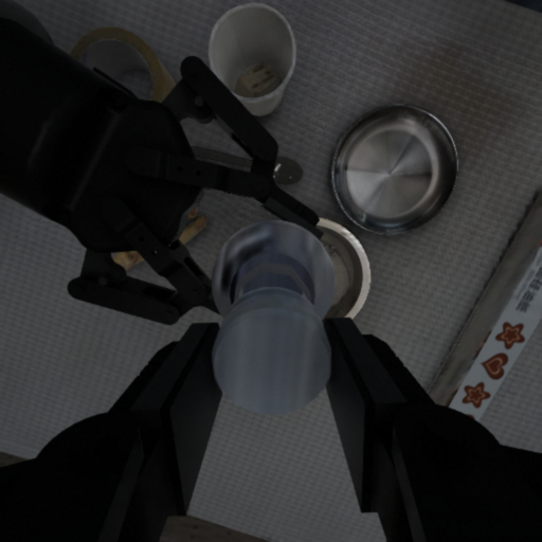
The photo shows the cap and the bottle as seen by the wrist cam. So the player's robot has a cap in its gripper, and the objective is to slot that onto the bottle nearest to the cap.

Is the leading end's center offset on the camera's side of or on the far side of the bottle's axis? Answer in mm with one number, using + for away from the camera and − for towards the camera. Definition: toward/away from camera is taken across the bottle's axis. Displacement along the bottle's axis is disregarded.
7.7
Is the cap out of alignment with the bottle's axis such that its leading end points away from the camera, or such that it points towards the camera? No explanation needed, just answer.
Towards
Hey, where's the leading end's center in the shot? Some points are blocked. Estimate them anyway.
(272, 334)
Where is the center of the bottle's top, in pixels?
(271, 305)
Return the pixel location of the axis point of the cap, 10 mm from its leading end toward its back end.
(271, 353)
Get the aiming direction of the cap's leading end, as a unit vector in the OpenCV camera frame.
[0.01, -0.29, 0.96]
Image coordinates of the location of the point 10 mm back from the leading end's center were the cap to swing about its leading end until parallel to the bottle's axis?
(271, 348)
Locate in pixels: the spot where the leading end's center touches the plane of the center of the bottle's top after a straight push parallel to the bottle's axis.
(272, 328)
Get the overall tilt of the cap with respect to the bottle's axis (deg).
8
